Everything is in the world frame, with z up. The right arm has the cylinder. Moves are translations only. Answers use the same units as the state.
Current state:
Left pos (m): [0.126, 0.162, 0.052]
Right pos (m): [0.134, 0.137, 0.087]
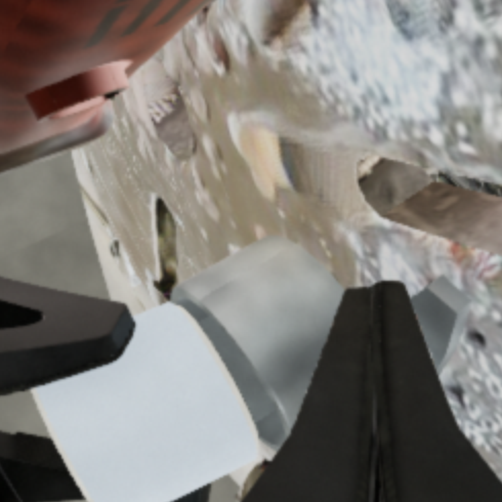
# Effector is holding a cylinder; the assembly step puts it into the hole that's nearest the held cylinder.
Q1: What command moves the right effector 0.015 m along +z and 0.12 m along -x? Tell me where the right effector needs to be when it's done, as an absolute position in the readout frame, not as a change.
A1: [0.014, 0.137, 0.102]
